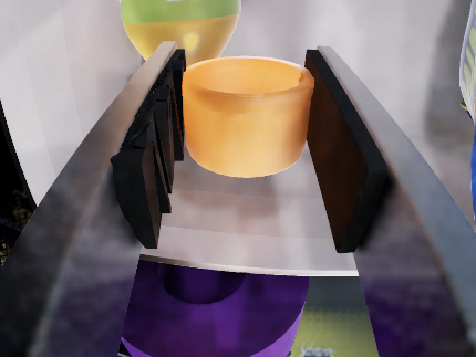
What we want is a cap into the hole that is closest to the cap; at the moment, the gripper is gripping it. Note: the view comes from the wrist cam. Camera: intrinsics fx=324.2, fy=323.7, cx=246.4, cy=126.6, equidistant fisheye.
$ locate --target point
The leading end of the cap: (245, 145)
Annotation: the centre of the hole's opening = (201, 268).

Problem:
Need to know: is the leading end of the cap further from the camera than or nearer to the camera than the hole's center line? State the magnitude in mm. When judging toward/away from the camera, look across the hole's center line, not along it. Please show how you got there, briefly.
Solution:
Leading end at (245, 145), hole at (201, 268)
Gap along the axis ≈ 54.0 mm
Pushed straight in, it lands at (244, 276)
Its miss has a component of 11.0 px nearer to the camera
Scale that way ≈ 2.13 px/mm
Offset = 11.0 / 2.13 = 5.2 mm
Answer: 5.2 mm nearer
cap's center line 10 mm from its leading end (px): (246, 109)
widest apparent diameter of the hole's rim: 87 px
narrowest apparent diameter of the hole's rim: 66 px
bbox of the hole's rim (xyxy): [158, 237, 245, 304]
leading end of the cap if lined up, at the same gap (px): (187, 138)
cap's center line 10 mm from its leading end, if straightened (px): (246, 109)
